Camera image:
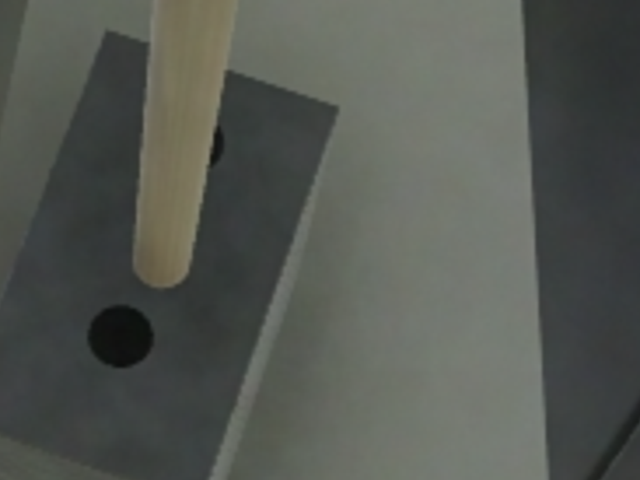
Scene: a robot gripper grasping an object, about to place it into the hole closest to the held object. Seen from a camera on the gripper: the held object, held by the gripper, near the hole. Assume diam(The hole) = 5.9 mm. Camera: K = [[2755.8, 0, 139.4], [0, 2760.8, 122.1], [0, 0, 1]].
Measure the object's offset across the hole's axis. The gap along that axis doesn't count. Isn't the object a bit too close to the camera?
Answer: No

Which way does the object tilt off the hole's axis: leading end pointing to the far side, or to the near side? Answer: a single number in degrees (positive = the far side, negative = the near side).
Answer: 6

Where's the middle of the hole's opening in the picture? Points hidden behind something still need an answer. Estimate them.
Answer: x=120, y=336

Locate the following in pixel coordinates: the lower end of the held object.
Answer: x=161, y=262

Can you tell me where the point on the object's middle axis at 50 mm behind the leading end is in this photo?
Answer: x=184, y=84

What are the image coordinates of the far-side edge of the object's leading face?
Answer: x=164, y=234

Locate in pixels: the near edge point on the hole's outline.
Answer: x=117, y=367

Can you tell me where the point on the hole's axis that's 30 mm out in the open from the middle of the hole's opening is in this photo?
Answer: x=131, y=215

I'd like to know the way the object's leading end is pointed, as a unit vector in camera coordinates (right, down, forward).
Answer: [-0.03, 0.30, 0.95]

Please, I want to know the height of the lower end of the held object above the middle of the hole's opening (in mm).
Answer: 9.1 mm

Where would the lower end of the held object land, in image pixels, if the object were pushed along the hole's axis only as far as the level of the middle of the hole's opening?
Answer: x=157, y=297

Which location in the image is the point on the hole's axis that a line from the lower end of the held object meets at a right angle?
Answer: x=123, y=302
